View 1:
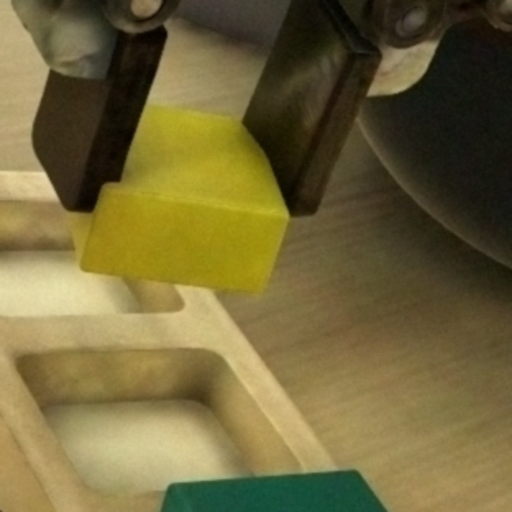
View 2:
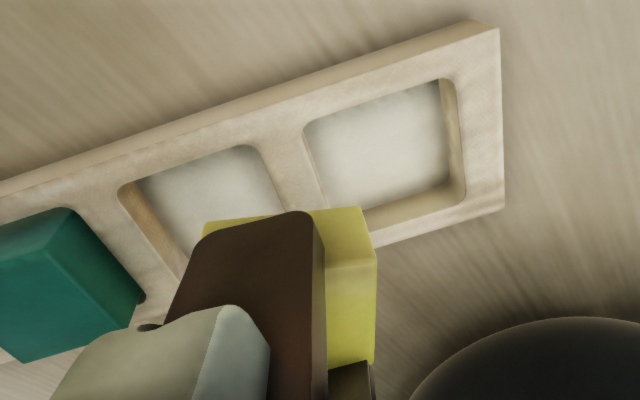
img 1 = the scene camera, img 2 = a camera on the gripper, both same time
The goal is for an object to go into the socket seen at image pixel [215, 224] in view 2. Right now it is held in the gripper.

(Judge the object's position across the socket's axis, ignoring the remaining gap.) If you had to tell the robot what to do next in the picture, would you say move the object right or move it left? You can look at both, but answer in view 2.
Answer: I'd say move it left.

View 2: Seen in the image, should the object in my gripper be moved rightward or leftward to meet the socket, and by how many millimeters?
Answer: Leftward, 19.2 mm

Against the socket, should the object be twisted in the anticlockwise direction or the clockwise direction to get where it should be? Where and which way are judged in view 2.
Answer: anticlockwise

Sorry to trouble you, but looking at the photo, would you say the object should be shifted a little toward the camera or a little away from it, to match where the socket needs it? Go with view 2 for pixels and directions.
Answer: away

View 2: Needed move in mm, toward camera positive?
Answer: -6.8 mm

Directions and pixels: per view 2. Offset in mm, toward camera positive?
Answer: 6.8 mm
